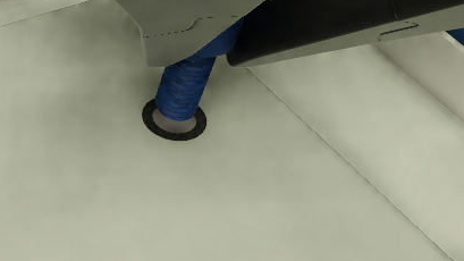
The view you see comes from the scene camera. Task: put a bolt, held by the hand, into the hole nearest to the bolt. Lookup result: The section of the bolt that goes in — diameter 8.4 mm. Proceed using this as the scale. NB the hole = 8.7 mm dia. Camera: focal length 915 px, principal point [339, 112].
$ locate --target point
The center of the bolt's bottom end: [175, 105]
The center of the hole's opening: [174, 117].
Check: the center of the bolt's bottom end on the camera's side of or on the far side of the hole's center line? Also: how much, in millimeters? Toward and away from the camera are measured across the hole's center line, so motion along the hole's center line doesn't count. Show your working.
Bottom at [175, 105], hole at [174, 117]
Gap along the axis ≈ 5.6 mm
Pushed straight in, it lands at [170, 125]
Its miss has a component of 8.4 px towards the camera
Scale that way ≈ 3.44 px/mm
Offset = 8.4 / 3.44 = 2.4 mm
Final answer: Camera's side, 2.4 mm
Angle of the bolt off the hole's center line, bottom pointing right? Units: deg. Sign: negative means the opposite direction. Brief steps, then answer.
Bottom at [175, 105]
10 mm back along its center line: [186, 71]
If it were straight, that would be at [184, 66]
The difference has a component of 3.3 px right
At about 5.41 px/mm, that's 3.3 / 5.41 = 0.6 mm
Its back end leans asin(0.6 / 10) = 3° that way, so its bottom points left
Final answer: -3
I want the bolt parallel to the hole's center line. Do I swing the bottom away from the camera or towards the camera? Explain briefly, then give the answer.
If it were straight, the bolt would be seen about 48° from end-on
It's seen about 42° from end-on
Its back end leans 48 - 42 = 6° towards the camera, so its bottom points away from the camera
Final answer: Towards
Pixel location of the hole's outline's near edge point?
[171, 132]
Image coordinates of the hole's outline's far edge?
[178, 103]
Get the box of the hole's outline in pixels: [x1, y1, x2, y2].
[152, 102, 196, 133]
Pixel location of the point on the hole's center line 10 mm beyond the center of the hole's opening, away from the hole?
[183, 80]
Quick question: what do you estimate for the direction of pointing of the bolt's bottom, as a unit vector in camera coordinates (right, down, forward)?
[-0.33, 0.63, 0.70]
